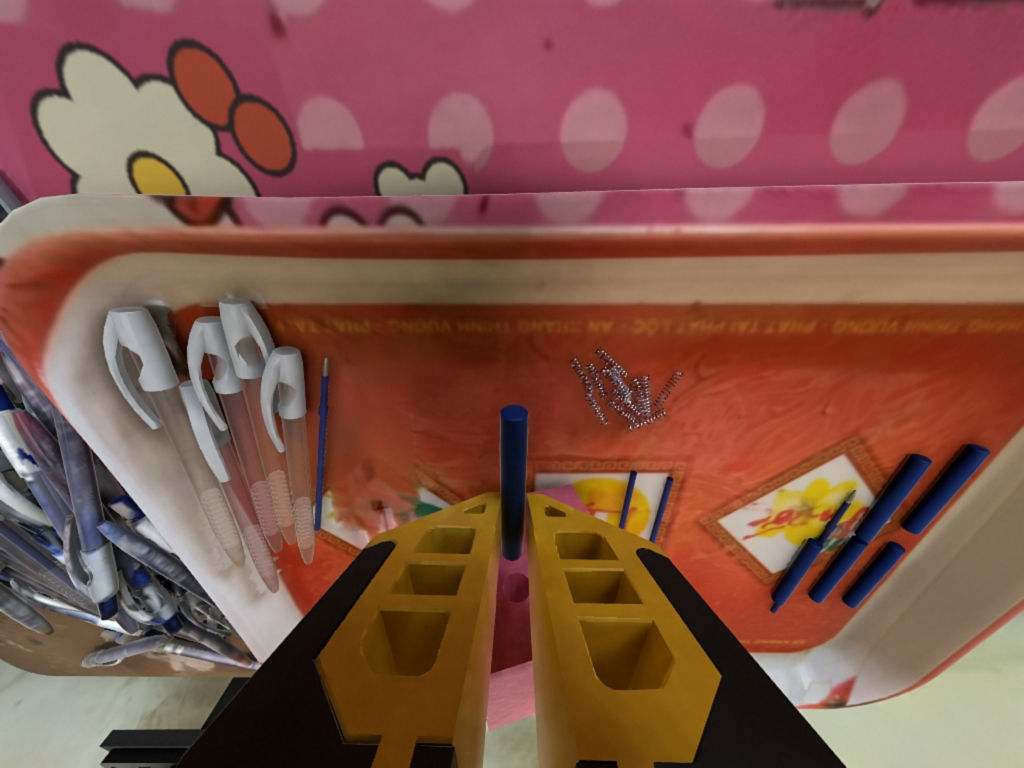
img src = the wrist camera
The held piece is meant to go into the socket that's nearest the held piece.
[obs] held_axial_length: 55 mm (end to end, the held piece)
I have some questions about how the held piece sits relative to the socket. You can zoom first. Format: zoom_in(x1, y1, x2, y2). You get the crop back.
zoom_in(400, 470, 620, 690)
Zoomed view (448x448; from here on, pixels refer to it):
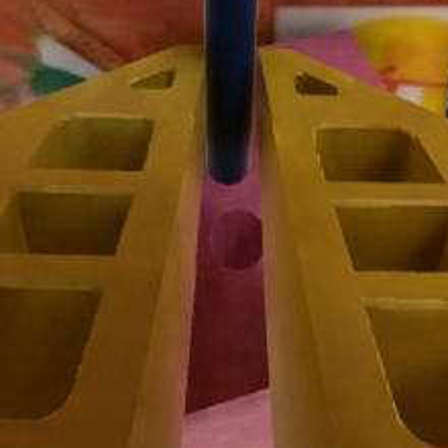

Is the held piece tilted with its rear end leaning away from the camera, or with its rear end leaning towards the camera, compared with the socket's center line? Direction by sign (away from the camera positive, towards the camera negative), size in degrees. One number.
-3.8

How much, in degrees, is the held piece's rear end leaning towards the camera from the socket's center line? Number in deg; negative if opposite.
3.8

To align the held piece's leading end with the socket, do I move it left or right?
right

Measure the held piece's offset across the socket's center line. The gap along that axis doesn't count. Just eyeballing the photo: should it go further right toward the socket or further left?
It should go further right.

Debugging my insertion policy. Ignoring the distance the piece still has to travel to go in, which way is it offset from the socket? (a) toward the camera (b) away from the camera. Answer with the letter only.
a

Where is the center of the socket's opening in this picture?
x=238, y=238

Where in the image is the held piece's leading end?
x=228, y=165

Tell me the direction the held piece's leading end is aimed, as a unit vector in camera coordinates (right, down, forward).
[-0.01, 0.86, 0.51]

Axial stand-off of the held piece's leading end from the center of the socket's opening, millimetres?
24.2 mm

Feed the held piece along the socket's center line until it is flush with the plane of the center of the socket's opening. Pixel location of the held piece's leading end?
x=227, y=254

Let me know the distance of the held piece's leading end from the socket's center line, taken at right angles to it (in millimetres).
3.4
